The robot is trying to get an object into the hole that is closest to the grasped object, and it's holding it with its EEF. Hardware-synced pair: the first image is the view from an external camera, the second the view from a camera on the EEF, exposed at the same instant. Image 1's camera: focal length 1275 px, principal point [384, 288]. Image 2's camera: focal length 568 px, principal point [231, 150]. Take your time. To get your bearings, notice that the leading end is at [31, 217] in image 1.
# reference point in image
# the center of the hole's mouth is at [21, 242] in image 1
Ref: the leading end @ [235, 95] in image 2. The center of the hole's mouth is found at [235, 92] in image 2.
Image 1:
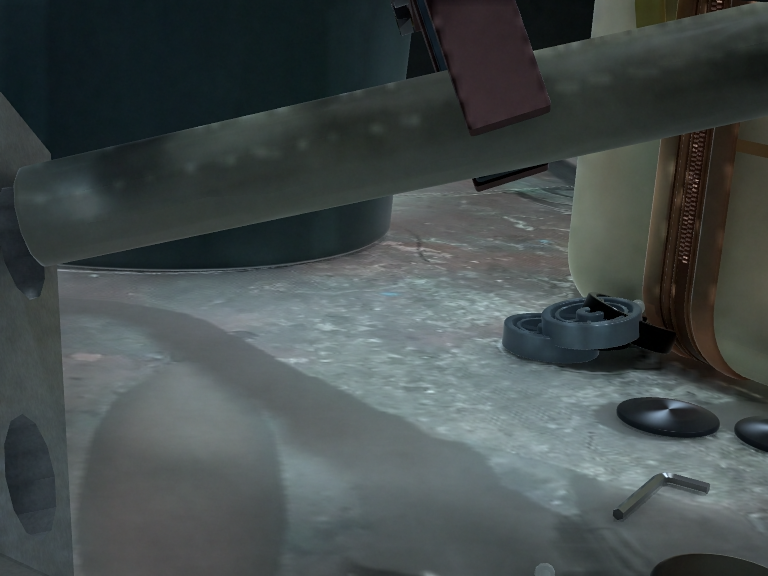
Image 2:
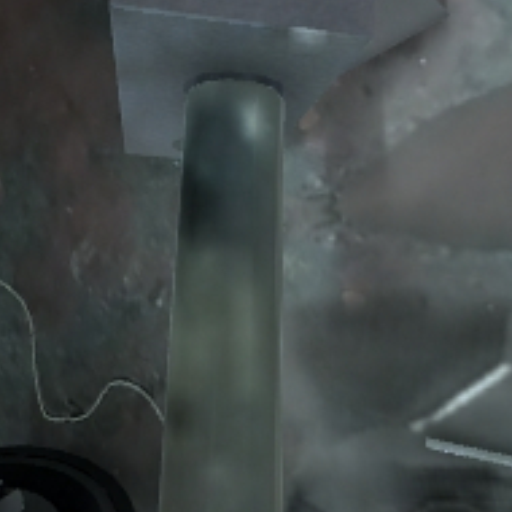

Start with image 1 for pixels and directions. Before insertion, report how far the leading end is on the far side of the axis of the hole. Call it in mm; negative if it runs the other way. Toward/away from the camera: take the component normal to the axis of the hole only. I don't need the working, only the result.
2.5
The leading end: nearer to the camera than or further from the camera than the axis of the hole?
further
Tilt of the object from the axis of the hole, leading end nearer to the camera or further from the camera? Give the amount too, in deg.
0 degrees
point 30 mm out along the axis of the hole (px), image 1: [129, 219]
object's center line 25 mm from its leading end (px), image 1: [120, 198]
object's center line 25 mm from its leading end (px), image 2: [229, 181]
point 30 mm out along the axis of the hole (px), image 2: [229, 191]
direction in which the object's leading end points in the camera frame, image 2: [0.06, -0.96, 0.26]
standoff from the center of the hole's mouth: 3.5 mm
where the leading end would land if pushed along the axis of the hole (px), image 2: [235, 84]
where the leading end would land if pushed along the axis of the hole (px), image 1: [19, 220]
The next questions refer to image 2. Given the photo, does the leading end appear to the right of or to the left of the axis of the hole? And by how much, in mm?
0.0 mm
